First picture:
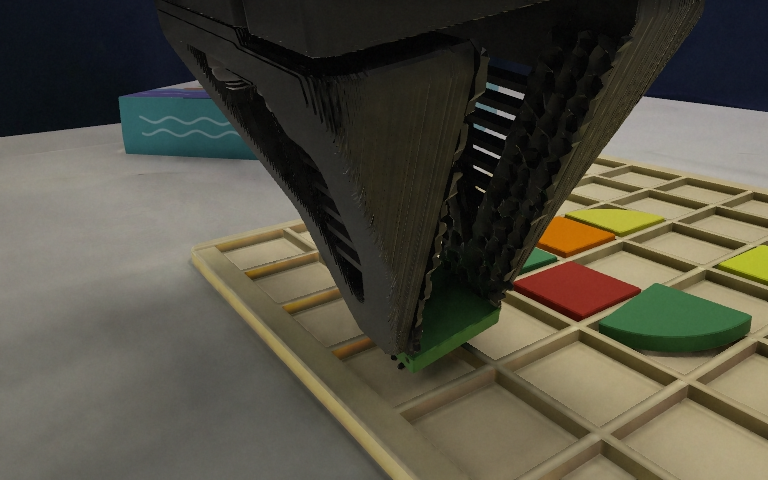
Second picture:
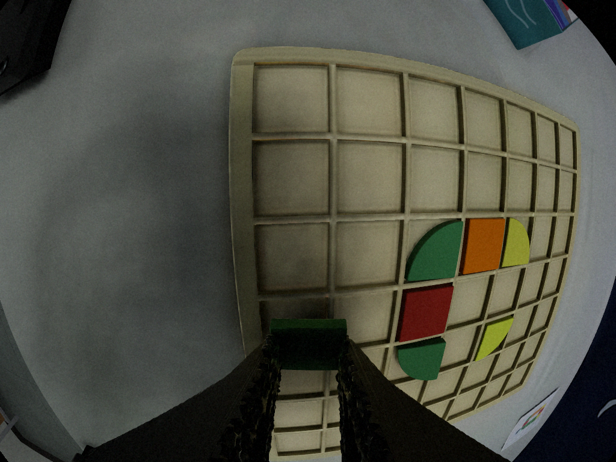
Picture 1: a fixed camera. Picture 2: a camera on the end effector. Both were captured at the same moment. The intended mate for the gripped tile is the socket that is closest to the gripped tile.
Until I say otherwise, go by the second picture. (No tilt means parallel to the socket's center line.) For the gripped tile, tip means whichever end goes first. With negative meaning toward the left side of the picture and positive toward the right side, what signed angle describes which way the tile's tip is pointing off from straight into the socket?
+10.6°
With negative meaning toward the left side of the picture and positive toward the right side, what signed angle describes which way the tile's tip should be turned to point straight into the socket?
-10.6°
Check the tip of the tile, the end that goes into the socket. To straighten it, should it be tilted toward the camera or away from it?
Away from it
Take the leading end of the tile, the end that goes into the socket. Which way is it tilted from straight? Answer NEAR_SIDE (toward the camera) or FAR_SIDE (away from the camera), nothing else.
NEAR_SIDE
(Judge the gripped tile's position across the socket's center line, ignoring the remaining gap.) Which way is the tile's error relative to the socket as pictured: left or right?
Right
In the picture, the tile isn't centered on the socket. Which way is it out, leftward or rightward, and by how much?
Rightward, 4.9 mm
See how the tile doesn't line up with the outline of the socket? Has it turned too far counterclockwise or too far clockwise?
counterclockwise
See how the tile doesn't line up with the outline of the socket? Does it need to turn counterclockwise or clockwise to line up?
clockwise
